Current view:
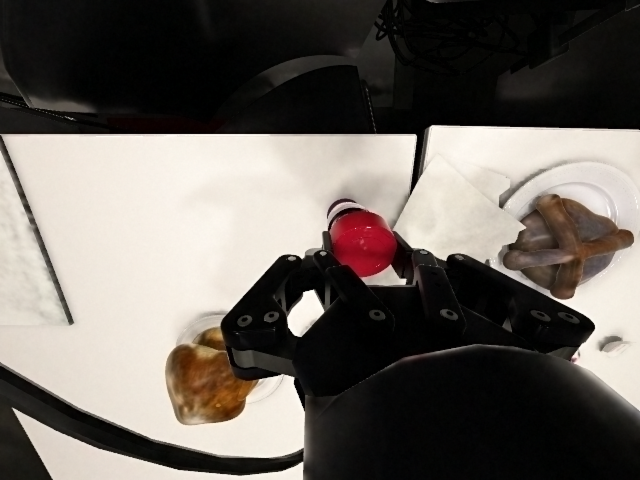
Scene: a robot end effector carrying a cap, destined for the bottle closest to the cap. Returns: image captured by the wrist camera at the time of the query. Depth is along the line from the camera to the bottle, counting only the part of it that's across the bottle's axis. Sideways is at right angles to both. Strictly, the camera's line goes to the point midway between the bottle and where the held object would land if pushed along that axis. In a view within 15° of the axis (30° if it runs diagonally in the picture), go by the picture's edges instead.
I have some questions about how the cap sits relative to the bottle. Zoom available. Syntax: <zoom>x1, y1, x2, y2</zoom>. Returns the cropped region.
<zoom>280, 160, 400, 280</zoom>
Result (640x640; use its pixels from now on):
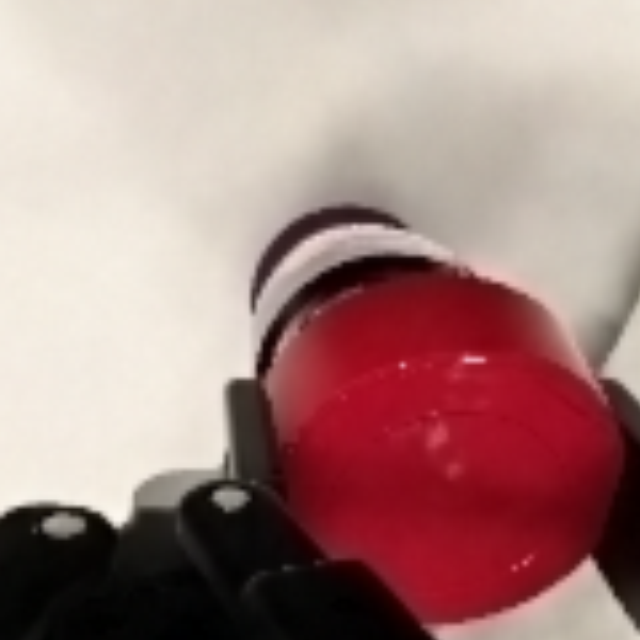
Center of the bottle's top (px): [396, 404]
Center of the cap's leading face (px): [418, 417]
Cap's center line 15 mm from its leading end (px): [438, 480]
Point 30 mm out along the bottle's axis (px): [422, 458]
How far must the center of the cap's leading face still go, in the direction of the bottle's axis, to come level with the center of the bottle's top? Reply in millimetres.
Hard to tell from this far: roughly 12 to 31 mm. A closer look would help.
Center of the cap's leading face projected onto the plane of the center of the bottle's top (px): [403, 388]
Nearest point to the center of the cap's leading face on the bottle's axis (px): [410, 434]
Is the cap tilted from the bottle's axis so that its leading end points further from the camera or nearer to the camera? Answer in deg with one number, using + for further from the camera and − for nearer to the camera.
-20.3
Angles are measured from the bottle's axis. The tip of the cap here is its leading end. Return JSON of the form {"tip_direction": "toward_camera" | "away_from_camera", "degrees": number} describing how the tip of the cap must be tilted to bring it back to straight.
{"tip_direction": "away_from_camera", "degrees": 20.3}
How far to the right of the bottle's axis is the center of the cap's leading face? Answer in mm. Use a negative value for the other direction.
2
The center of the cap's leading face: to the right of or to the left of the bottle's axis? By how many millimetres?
2 mm right
